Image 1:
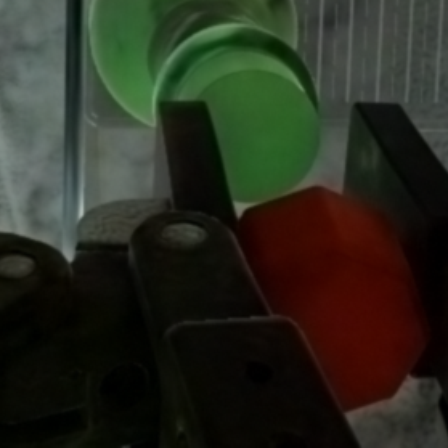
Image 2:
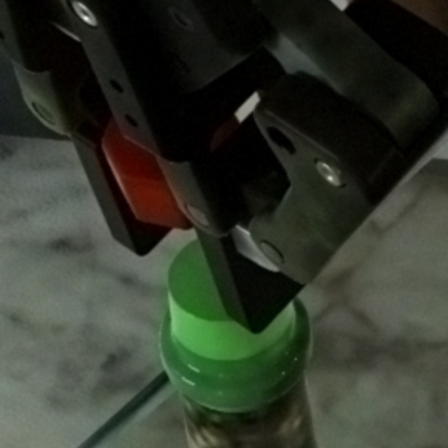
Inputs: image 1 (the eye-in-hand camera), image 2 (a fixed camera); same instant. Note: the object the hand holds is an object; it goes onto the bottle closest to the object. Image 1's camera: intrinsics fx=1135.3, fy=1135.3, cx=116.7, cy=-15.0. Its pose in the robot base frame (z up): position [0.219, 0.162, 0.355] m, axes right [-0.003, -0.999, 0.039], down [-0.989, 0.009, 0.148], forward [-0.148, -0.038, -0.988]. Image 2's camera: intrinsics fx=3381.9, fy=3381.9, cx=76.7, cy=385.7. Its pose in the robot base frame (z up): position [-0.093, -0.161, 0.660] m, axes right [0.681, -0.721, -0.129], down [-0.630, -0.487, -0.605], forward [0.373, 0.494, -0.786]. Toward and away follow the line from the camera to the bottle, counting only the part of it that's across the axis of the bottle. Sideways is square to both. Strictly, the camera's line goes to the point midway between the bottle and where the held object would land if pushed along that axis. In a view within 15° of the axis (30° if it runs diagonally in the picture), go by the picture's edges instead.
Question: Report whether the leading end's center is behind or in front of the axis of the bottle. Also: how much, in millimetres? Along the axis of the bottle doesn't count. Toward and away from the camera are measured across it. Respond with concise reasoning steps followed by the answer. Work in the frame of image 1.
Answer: Image 1: leading end at (309, 272), bottle at (252, 137)
Image 2: leading end at (185, 169), bottle at (226, 275)
Let g be the gap along the axis, d the offset away from image 1's camera, and s the offset to the right in image 1
s ≈ -1.9 mm
In image 1 it looks 18.2 mm out along the axis: 0.32 g + 0.95 d + 0.02 s = 18.2
In image 2 it looks 19.1 mm out along the axis: 0.64 g - 0.72 d - 0.27 s = 19.1
Solving: g = 36.7 mm, d = 6.8 mm
Answer: Behind, 6.8 mm
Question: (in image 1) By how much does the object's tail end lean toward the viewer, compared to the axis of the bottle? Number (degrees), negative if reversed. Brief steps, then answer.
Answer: If it were straight, the object would be seen about 25° from end-on
It's seen about 35° from end-on
Its tail end leans 35 - 25 = 10° away from the viewer, so its leading end points toward the viewer
Answer: -10
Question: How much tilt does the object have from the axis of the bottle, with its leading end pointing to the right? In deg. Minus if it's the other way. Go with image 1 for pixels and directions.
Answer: 5
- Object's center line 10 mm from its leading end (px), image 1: (325, 321)
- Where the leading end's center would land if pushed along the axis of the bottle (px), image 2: (207, 302)
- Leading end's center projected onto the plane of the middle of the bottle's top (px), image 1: (261, 179)
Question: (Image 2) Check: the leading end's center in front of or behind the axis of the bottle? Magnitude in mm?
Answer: In front, 5.7 mm
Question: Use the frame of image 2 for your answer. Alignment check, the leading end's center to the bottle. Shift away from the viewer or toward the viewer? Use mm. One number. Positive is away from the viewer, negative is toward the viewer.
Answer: 5.7
